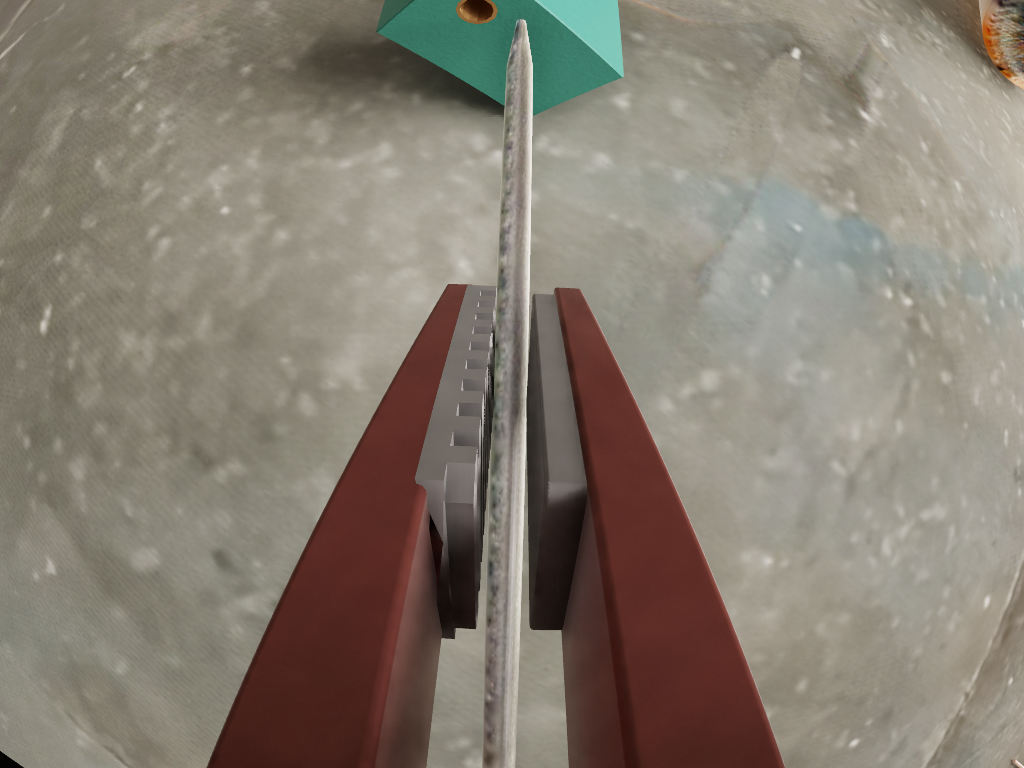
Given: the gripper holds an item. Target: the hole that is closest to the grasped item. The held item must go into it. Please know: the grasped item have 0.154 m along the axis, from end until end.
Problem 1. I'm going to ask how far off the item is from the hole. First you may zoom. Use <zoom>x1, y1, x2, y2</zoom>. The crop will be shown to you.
<zoom>430, 0, 620, 190</zoom>
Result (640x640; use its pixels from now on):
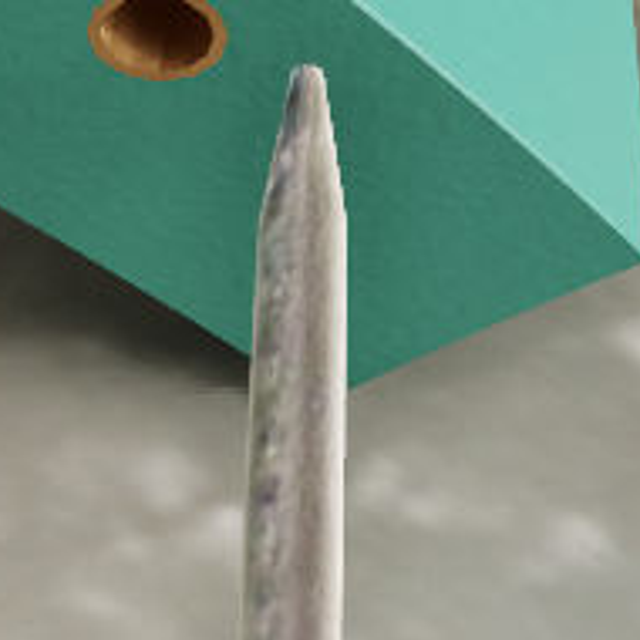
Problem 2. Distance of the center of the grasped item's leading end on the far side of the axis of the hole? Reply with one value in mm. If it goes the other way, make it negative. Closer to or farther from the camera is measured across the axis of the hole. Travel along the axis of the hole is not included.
-2.9
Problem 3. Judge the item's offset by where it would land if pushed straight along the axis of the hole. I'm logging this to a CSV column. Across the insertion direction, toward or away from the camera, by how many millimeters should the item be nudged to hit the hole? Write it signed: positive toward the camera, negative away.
-2.9
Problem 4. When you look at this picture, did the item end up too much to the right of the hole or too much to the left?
right
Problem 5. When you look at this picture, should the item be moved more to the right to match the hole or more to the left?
left
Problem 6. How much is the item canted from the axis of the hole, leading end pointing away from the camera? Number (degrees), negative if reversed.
2
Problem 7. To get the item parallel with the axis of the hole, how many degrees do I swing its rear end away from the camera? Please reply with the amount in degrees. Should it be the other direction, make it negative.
2
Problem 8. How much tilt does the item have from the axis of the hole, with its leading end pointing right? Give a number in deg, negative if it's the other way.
-1
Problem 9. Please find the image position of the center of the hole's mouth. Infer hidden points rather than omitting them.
[157, 34]
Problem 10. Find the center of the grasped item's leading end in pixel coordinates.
[307, 75]
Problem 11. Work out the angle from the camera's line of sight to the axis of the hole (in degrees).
43 degrees
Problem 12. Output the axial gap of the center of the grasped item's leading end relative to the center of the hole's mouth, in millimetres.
6.0 mm
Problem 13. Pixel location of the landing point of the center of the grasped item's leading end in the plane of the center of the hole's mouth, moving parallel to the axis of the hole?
[311, 17]
